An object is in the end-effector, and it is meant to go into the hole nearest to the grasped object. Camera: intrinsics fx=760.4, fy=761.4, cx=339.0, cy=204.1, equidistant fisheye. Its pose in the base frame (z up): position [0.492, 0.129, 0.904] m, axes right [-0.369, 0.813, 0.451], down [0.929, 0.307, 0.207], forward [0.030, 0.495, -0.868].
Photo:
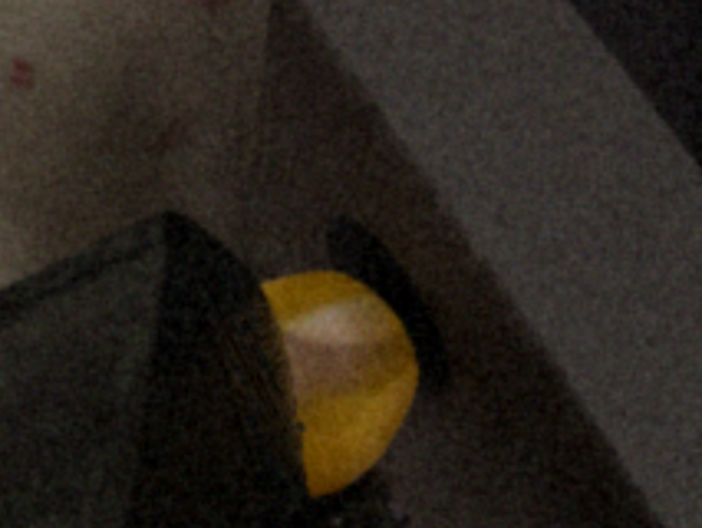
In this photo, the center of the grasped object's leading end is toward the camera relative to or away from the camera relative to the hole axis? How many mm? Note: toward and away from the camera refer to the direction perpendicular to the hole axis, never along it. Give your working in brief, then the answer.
Leading end at (385, 320), hole at (384, 311)
Gap along the axis ≈ 4.0 mm
Pushed straight in, it lands at (405, 308)
Its miss has a component of 19.3 px toward the camera
Scale that way ≈ 1.92 px/mm
Offset = 19.3 / 1.92 = 10.1 mm
Answer: toward, 10.1 mm
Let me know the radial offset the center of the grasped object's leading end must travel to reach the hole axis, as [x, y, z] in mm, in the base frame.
[3.0, 3.0, -9.2]
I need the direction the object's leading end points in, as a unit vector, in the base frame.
[-0.77, 0.64, -0.04]
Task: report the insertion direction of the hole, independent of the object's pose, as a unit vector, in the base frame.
[-0.71, 0.70, 0.00]
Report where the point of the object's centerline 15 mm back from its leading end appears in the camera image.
(311, 375)
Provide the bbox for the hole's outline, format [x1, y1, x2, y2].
[326, 215, 450, 401]
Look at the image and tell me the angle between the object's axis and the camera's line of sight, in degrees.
73 degrees
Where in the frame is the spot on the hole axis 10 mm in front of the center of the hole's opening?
(336, 339)
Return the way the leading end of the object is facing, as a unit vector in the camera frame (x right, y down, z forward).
[0.78, -0.53, 0.33]
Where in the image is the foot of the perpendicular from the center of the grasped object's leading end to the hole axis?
(365, 322)
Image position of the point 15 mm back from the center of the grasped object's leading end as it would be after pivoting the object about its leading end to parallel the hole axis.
(306, 367)
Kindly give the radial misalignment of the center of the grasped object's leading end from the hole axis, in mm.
10.1 mm
